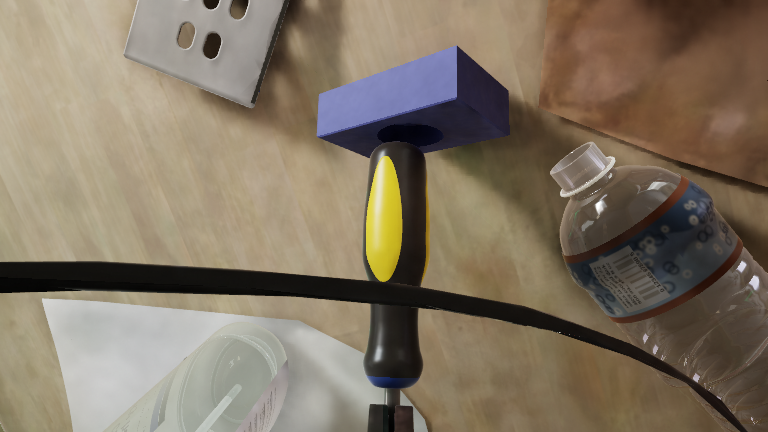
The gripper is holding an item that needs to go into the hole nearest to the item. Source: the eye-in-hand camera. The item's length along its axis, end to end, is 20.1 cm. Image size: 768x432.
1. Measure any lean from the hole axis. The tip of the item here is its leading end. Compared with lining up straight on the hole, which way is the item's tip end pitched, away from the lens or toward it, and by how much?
Away from the lens, 4°
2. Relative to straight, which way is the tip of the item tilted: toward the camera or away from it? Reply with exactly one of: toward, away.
away
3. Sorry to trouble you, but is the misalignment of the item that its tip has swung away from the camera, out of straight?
Yes
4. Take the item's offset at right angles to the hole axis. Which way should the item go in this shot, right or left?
It should go right.
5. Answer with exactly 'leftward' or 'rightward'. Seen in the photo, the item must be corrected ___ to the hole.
rightward
